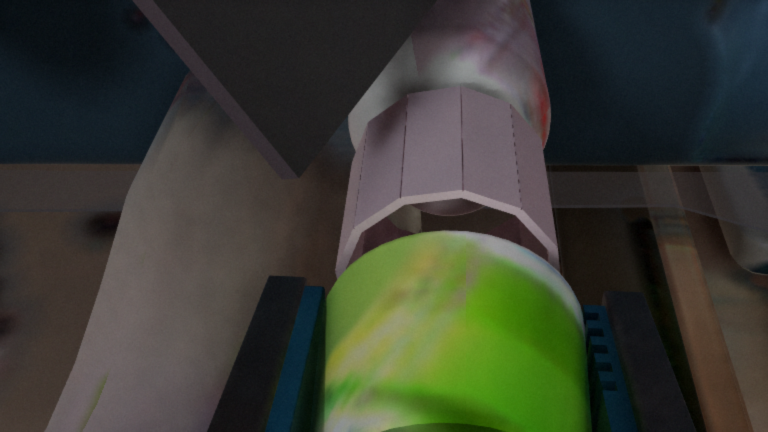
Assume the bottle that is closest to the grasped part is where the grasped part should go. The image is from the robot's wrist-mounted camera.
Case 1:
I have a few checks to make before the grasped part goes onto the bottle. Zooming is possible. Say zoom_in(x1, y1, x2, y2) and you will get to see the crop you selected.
zoom_in(220, 32, 620, 432)
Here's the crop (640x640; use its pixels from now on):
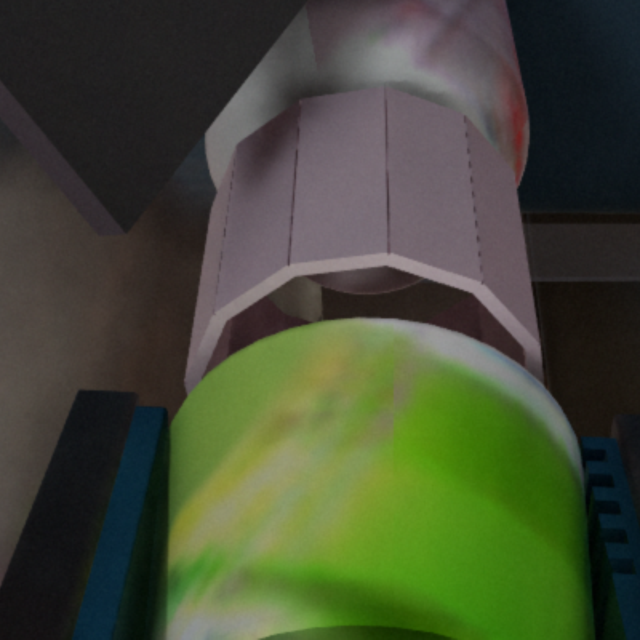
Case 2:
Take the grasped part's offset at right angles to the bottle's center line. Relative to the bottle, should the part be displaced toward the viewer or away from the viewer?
Toward the viewer
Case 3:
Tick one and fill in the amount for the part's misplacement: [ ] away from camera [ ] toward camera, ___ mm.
Away from camera, 8 mm
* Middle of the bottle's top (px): (366, 401)
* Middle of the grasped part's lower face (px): (369, 476)
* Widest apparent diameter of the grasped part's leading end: 419 px
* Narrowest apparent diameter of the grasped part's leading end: 300 px
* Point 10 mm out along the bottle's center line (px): (365, 474)
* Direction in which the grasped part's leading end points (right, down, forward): [0.07, -0.60, 0.79]
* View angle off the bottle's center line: 41°
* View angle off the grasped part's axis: 44°
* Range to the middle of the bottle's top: 13.9 cm
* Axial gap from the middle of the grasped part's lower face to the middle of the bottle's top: 2 mm
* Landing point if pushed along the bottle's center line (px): (369, 460)
